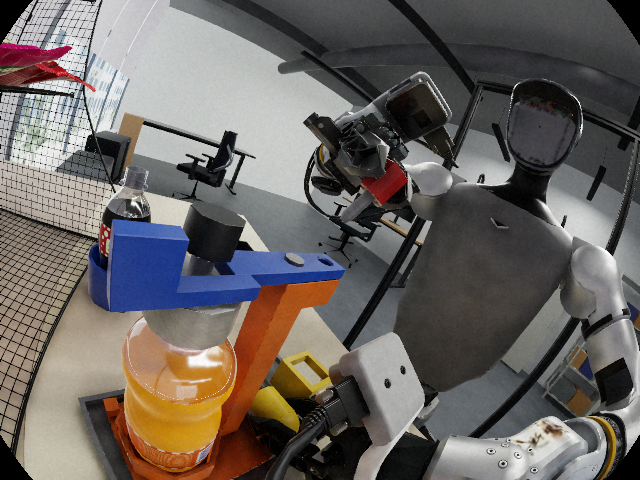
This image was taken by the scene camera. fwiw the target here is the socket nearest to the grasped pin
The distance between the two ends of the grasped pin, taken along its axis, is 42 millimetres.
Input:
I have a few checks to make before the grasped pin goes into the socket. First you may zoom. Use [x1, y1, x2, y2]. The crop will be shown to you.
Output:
[270, 140, 420, 290]
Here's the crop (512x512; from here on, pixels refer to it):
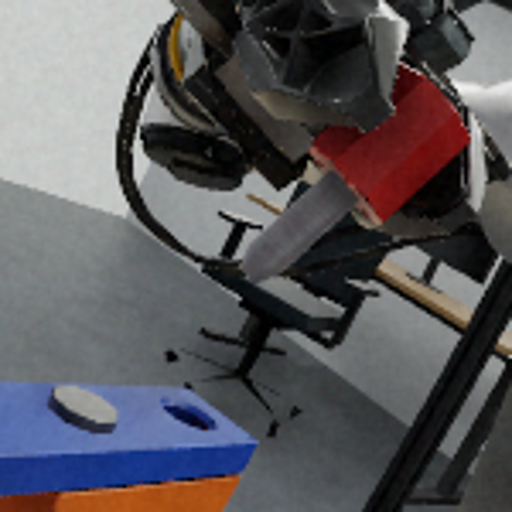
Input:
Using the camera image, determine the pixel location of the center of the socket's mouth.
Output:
(188, 414)
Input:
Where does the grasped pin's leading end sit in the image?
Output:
(246, 275)
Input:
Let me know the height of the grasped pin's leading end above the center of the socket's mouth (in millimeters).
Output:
24.4 mm
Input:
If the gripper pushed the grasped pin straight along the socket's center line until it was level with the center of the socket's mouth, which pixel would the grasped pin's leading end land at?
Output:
(182, 404)
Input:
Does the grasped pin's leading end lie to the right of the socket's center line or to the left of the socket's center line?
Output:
Left
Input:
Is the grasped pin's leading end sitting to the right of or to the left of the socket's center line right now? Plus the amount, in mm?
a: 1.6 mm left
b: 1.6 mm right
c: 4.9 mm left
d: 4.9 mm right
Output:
a
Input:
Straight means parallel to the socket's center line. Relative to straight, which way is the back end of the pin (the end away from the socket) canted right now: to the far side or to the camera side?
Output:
Far side
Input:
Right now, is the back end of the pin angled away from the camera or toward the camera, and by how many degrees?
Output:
Away from the camera, 7 degrees
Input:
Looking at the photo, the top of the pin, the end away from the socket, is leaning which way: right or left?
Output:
right
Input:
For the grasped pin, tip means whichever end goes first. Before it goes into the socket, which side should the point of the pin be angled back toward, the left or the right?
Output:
It should be angled back toward the right.
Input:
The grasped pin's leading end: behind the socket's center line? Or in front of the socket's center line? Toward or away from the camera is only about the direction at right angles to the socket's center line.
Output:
Behind
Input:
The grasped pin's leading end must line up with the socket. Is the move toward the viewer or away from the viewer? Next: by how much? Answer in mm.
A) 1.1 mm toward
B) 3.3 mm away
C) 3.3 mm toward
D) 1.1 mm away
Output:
C
